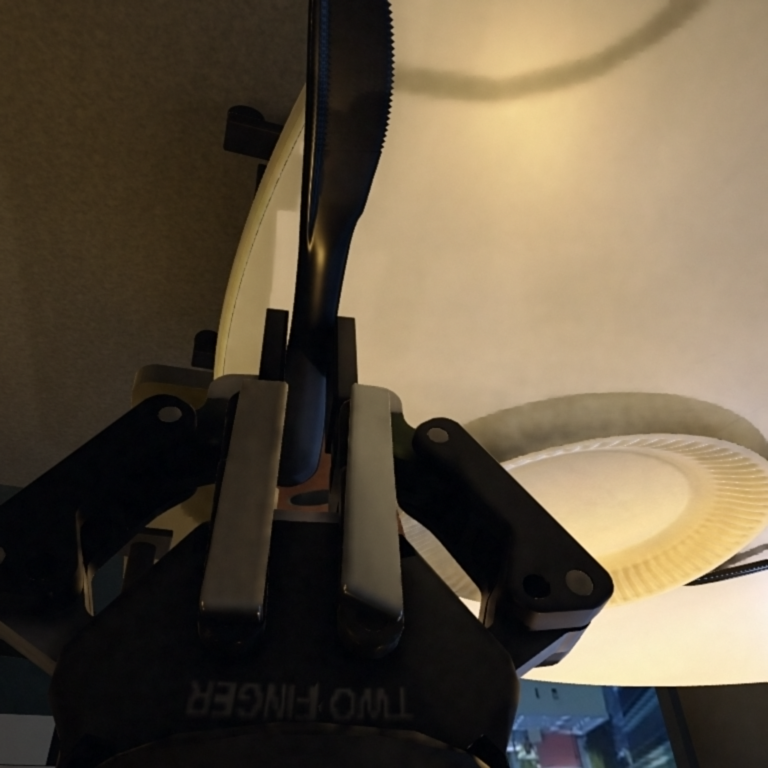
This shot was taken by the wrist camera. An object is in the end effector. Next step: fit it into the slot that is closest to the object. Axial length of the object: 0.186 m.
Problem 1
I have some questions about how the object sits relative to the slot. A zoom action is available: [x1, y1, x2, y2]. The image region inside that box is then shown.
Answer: [180, 360, 400, 580]
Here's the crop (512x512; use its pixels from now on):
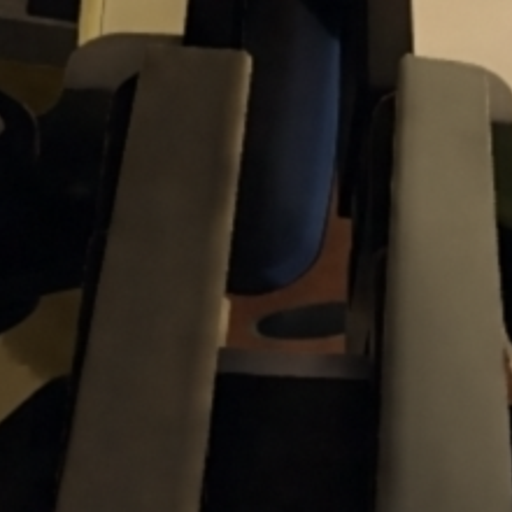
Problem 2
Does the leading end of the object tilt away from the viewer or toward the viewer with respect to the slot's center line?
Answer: toward
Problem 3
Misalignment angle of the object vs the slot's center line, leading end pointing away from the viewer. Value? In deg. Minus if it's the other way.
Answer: -5
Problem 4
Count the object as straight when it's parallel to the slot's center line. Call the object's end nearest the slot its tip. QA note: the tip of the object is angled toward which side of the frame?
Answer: Right
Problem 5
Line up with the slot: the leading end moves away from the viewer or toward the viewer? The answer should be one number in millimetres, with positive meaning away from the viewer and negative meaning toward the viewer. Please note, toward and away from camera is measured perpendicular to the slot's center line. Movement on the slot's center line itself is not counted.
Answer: 7
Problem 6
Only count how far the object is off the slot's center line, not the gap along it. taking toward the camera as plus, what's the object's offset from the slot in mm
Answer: +7 mm
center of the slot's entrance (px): [321, 320]
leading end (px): [256, 290]
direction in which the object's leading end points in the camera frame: [-0.17, 0.69, 0.70]
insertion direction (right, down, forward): [-0.21, 0.62, 0.76]
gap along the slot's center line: 17 mm
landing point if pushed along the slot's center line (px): [246, 342]
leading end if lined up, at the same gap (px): [335, 268]
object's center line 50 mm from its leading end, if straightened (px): [293, 106]
